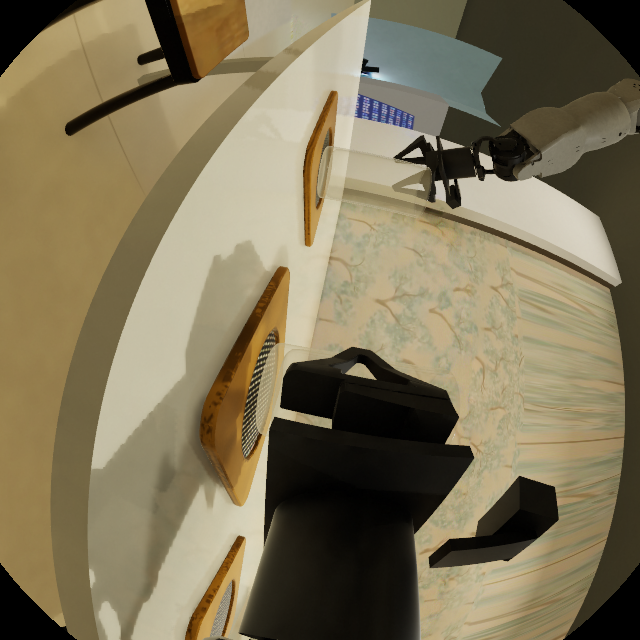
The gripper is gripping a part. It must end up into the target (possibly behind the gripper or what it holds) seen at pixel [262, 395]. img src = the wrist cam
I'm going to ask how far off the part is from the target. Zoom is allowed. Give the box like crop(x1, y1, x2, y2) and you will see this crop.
crop(120, 210, 400, 490)
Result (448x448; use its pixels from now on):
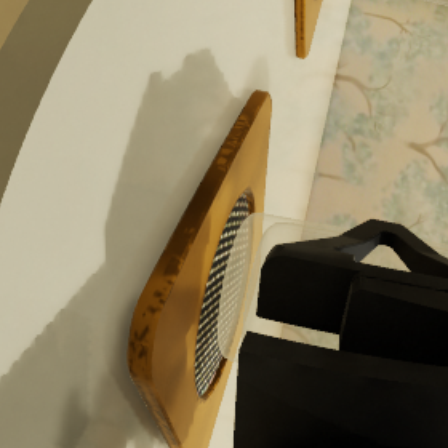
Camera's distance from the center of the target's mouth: 20.5 cm
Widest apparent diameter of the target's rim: 210 px
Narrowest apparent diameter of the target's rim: 39 px
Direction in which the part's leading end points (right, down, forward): [-0.98, -0.17, 0.04]
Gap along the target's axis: 5.4 mm

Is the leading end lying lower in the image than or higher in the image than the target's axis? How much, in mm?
Higher, 5.6 mm

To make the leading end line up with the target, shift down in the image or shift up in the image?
Down

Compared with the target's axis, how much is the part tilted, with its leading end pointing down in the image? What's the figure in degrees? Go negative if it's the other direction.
1
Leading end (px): [236, 284]

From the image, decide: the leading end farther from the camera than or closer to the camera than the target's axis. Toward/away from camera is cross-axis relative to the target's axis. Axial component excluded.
Closer

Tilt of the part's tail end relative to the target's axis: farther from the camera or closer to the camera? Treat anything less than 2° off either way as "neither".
neither
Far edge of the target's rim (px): [243, 298]
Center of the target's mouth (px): [228, 296]
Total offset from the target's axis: 20.4 mm
